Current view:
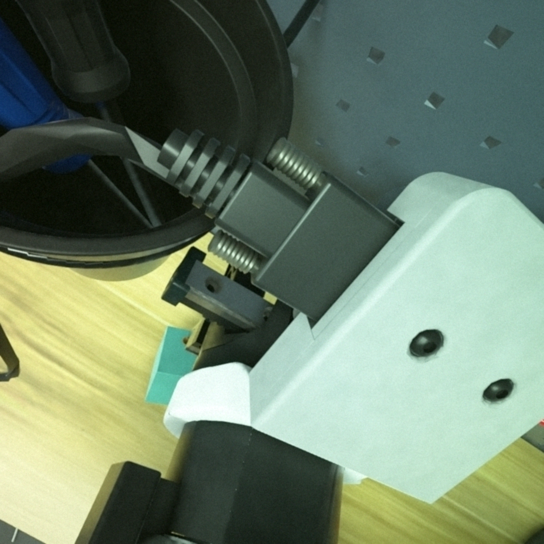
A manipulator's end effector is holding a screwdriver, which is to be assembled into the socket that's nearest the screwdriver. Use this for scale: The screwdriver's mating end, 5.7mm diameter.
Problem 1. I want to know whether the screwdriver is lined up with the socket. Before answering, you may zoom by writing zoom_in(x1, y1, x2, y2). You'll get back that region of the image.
zoom_in(140, 280, 240, 380)
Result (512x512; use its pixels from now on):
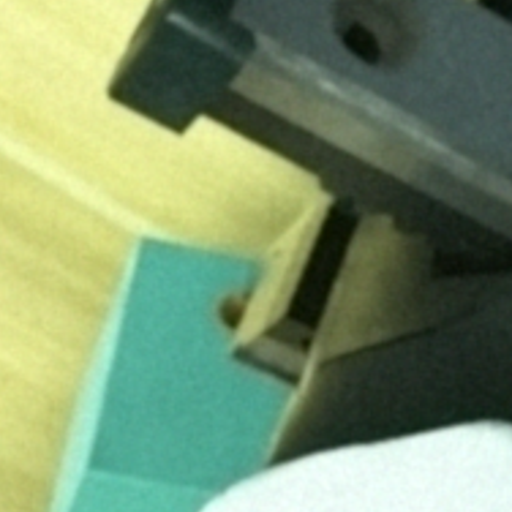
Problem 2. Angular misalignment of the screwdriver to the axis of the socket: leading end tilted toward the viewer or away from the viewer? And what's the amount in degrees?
Hard to tell from this view: somewhere between 7° toward and 24° away. A closer look or another angle would help.
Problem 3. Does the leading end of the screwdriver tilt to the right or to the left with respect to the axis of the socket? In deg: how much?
Hard to tell from this view: somewhere between 34° left and 4° left. I'd look again from closer, or from another side.
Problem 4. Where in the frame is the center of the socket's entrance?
[240, 312]
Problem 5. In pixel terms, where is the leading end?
[245, 295]
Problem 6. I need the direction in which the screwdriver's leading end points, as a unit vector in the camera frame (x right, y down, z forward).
[-0.58, 0.51, 0.64]
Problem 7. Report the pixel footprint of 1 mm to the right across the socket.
6.5
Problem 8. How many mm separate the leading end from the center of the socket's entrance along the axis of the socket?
4.0 mm
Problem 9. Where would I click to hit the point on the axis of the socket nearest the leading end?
[247, 299]
